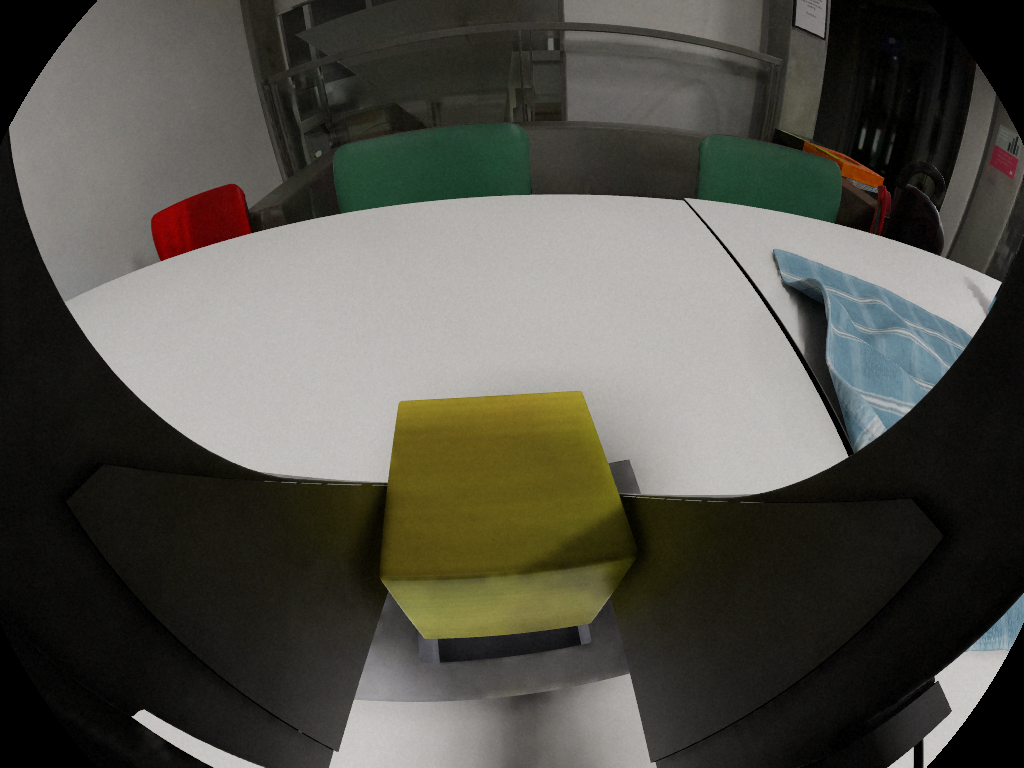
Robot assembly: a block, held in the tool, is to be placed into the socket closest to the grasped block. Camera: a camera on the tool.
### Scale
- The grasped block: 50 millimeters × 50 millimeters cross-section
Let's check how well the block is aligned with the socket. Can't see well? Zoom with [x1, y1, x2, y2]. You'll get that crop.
[300, 378, 690, 768]
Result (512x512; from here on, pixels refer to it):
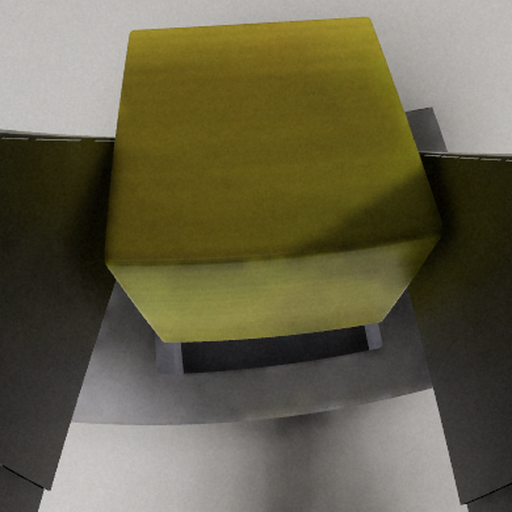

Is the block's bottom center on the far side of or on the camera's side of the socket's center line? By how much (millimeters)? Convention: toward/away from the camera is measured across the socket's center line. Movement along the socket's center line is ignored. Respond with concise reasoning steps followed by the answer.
Bottom at [263, 241], socket at [255, 263]
Gap along the axis ≈ 8.9 mm
Pushed straight in, it lands at [265, 250]
Its miss has a component of 8.8 px away from the camera
Scale that way ≈ 3.6 px/mm
Offset = 8.8 / 3.6 = 2.4 mm
Answer: 2.4 mm to the far side

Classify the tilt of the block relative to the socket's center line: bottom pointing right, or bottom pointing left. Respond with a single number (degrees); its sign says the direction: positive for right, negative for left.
-7

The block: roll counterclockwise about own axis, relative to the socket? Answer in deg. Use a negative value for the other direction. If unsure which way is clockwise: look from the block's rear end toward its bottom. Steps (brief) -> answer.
Across its bottom, its midline runs from [161, 246] to [362, 230]
Matched to the socket, that would run from [161, 248] to [362, 228]
So it's rolled about 1° clockwise
Answer: -1

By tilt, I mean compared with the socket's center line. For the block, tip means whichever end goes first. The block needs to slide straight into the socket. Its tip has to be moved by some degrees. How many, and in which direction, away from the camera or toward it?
6 degrees, away from the camera.

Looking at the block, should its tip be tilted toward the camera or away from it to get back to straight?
away
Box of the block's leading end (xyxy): [162, 151, 383, 343]
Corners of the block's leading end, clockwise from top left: [163, 164], [344, 151], [383, 322], [162, 343]
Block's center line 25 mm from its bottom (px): [262, 192]
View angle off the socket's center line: 15 deg
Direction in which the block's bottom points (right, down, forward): [-0.02, 0.77, 0.64]
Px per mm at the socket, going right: 3.9
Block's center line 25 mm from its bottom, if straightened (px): [252, 207]
